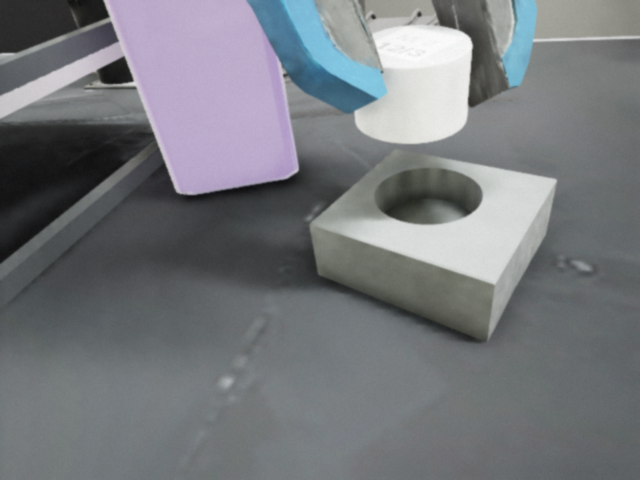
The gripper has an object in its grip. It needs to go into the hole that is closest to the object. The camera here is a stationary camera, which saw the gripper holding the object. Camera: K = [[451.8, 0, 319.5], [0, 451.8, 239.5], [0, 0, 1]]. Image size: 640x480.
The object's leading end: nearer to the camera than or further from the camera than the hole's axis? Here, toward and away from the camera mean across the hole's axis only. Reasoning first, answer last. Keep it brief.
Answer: Bottom at (409, 117), hole at (427, 193)
Gap along the axis ≈ 32.4 mm
Pushed straight in, it lands at (410, 190)
Its miss has a component of 3.4 px further from the camera
Scale that way ≈ 1.27 px/mm
Offset = 3.4 / 1.27 = 2.7 mm
Answer: Further

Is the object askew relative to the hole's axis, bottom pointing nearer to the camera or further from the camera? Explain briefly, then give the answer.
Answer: Bottom at (409, 117)
20 mm back along its center line: (410, 63)
If it were straight, that would be at (409, 62)
The difference has a component of 1.3 px nearer to the camera
At about 0.89 px/mm, that's 1.3 / 0.89 = 1.5 mm
Its rear end leans asin(1.5 / 20) = 4° that way, so its bottom points further from the camera
Answer: Further
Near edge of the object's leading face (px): (409, 145)
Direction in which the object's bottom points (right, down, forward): [0.12, 0.75, 0.66]
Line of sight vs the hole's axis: 58°
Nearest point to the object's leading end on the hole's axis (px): (427, 118)
